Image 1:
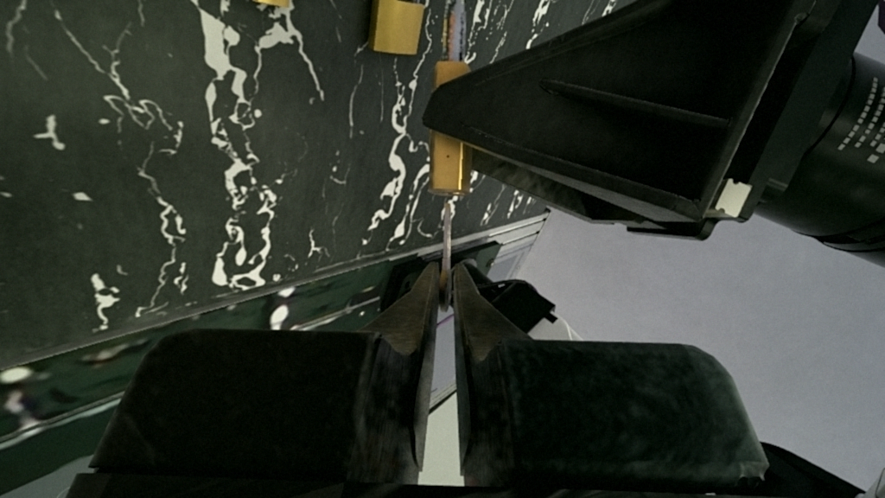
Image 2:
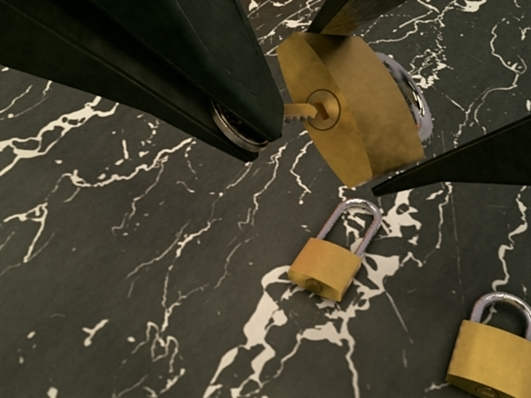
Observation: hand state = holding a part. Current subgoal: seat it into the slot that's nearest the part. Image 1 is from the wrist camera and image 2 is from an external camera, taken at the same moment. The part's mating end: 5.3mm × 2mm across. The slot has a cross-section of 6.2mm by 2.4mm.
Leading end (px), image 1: [447, 203]
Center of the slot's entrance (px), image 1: [449, 193]
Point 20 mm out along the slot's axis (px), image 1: [447, 246]
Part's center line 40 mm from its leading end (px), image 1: [444, 307]
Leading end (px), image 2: [313, 110]
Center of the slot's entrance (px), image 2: [321, 110]
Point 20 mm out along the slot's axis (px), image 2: [282, 115]
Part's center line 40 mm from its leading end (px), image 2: [220, 115]
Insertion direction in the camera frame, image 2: [0.59, -0.19, 0.79]
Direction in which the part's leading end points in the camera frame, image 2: [0.60, -0.15, 0.79]
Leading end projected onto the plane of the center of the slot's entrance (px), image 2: [320, 109]
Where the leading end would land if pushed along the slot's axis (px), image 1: [448, 193]
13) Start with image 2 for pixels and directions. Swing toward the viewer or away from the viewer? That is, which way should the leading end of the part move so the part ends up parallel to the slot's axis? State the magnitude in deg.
0 deg
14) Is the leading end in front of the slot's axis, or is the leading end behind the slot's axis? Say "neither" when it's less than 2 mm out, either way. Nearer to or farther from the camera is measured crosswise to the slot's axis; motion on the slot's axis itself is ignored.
neither
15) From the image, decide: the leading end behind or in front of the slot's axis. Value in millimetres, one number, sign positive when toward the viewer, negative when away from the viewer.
-0.6
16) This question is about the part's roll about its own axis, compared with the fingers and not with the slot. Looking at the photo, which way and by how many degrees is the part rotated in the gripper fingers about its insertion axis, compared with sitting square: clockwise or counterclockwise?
counterclockwise, 10°
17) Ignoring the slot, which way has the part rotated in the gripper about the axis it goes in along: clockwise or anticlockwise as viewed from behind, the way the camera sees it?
anticlockwise
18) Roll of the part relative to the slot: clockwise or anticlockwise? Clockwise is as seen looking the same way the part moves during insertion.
Anticlockwise
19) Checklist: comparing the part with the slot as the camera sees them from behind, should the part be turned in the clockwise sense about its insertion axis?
Yes
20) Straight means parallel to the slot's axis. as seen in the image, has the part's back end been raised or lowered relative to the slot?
it's been raised.
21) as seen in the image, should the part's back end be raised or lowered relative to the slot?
it should be lowered.
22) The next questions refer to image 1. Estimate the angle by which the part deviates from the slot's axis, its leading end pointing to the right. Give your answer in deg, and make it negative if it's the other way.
-1
